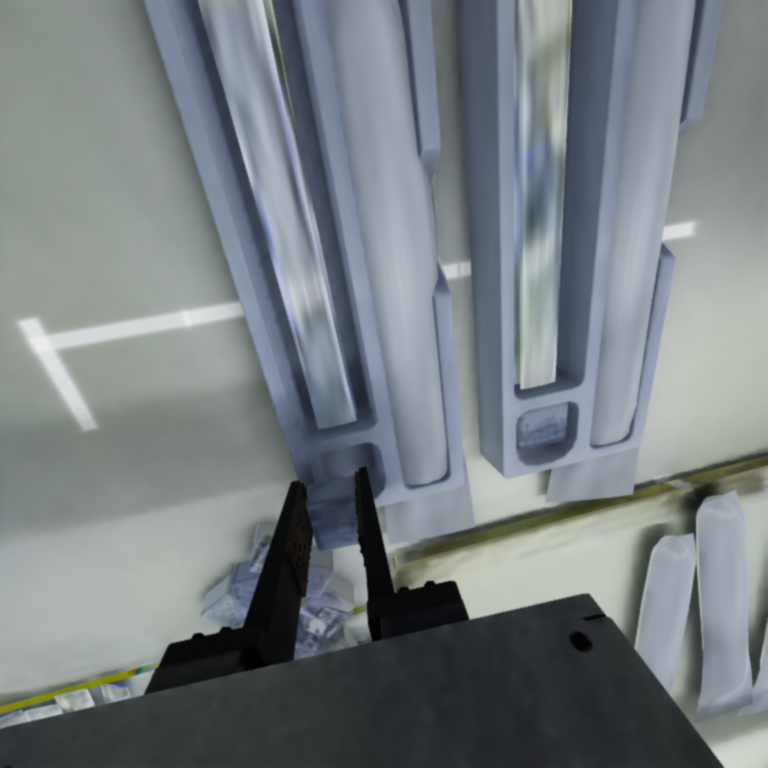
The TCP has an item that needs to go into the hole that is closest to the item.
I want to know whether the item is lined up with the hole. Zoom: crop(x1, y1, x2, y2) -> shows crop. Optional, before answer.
crop(270, 420, 440, 590)
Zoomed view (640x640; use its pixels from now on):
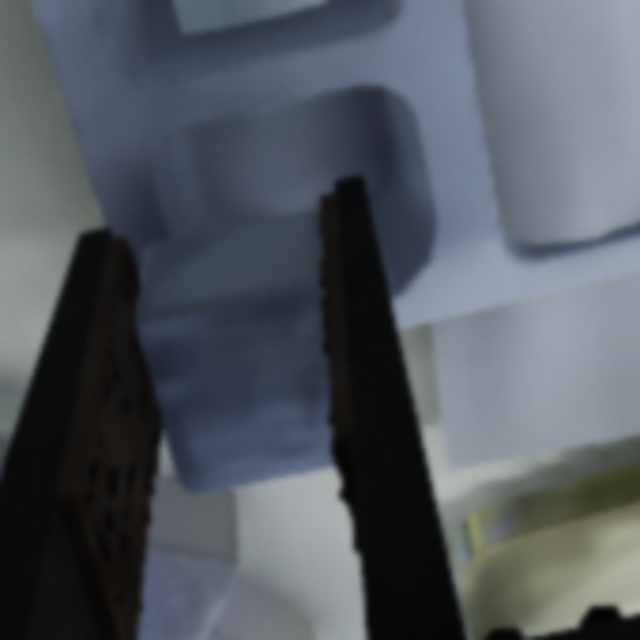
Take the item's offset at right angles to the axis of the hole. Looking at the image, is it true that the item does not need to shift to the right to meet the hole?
No
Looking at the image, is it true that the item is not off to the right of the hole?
Yes
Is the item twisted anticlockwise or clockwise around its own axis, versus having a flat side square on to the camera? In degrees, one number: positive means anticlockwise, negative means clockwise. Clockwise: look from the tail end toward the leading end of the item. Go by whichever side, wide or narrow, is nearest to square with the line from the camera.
12
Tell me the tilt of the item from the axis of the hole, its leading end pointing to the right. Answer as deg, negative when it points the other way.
3
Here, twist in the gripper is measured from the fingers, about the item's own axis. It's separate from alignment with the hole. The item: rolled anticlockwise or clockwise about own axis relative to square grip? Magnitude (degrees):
1° clockwise
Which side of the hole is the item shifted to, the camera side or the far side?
The far side, 14 mm.
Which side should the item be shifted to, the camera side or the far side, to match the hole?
The camera side, 14 mm.
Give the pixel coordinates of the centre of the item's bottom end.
(258, 307)
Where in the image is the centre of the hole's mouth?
(298, 210)
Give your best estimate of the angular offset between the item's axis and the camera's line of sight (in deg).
41
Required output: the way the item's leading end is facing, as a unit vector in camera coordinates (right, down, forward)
[-0.11, -0.38, 0.92]
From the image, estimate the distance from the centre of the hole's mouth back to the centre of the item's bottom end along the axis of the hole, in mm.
3
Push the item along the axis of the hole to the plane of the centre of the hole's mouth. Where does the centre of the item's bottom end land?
(257, 294)
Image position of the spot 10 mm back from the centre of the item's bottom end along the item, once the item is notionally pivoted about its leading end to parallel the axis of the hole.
(261, 357)
